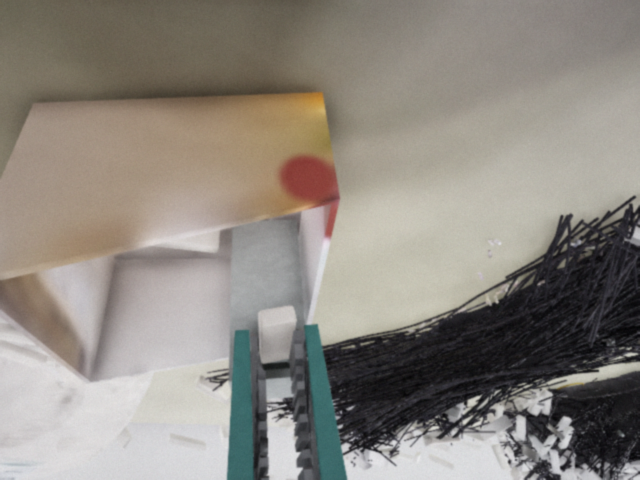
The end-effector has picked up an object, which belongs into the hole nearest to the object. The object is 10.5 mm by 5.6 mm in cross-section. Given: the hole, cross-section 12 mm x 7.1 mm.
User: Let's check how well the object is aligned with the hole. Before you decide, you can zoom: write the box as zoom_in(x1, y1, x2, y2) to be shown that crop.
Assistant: zoom_in(220, 300, 320, 400)
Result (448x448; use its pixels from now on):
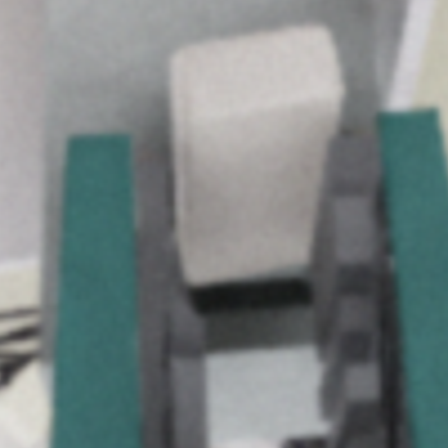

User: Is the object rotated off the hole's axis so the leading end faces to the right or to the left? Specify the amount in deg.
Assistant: left, 1 degree

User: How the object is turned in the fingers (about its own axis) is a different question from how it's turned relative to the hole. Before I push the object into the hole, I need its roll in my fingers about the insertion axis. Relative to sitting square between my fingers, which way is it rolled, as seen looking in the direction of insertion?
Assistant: Counterclockwise

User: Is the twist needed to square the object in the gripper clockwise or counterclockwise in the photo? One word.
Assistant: clockwise

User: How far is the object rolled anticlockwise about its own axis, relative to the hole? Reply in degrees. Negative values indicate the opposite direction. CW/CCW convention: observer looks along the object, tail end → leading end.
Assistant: +9

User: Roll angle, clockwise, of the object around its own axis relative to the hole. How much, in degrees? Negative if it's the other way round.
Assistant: -9

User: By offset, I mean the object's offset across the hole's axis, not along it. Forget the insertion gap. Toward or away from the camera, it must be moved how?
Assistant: Toward the camera
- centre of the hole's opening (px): [245, 265]
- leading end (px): [246, 242]
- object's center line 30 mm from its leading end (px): [257, 84]
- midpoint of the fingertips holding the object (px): [252, 199]
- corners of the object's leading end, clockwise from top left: [174, 221], [305, 195], [319, 262], [186, 291]
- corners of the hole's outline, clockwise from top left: [167, 225], [319, 216], [324, 304], [168, 315]
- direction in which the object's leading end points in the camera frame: [-0.11, 0.57, 0.82]
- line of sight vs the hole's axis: 18 degrees
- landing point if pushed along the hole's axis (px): [246, 245]
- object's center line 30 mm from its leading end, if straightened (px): [249, 89]
